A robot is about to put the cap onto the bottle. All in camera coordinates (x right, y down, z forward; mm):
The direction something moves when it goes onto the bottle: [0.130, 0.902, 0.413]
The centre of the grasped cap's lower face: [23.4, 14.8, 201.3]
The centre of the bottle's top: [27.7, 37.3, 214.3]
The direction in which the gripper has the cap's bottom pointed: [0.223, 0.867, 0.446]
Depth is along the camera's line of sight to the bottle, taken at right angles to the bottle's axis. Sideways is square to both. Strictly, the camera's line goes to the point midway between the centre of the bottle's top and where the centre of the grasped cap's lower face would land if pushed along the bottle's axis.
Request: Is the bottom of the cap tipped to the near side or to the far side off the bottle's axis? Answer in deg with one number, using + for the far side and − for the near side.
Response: 3

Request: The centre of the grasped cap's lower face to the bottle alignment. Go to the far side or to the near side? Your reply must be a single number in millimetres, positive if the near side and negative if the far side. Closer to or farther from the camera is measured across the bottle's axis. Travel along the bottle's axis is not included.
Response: -2.5

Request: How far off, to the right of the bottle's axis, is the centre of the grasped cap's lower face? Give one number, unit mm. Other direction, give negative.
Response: -0.8

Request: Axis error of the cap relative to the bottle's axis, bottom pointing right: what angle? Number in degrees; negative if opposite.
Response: 5
